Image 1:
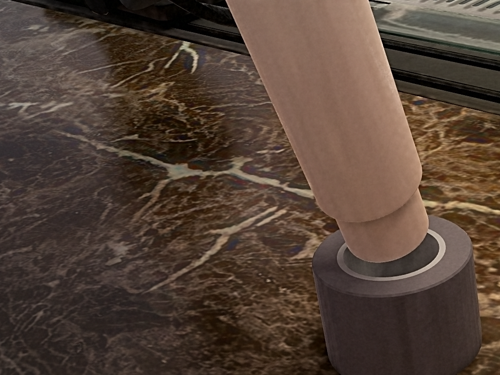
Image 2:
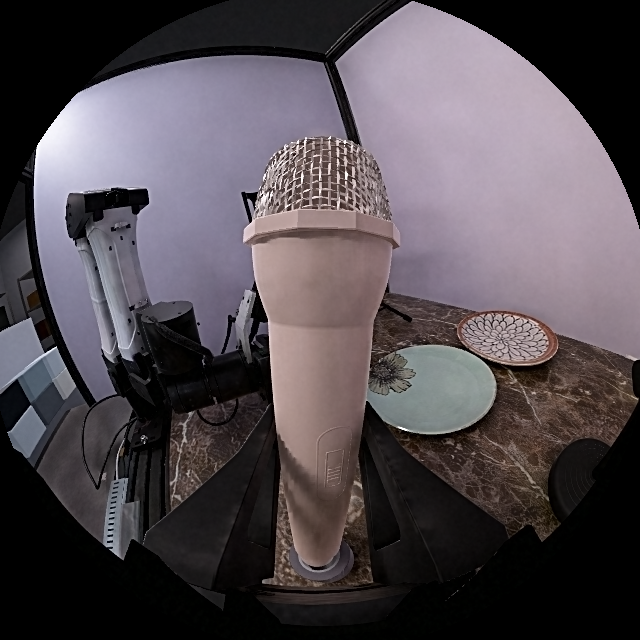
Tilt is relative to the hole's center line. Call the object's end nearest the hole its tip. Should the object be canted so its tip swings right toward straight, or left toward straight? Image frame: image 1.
Left
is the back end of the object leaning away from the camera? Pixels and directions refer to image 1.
no
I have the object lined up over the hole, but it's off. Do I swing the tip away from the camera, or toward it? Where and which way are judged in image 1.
Toward the camera.
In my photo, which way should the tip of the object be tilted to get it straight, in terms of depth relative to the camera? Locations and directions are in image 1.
Toward the camera
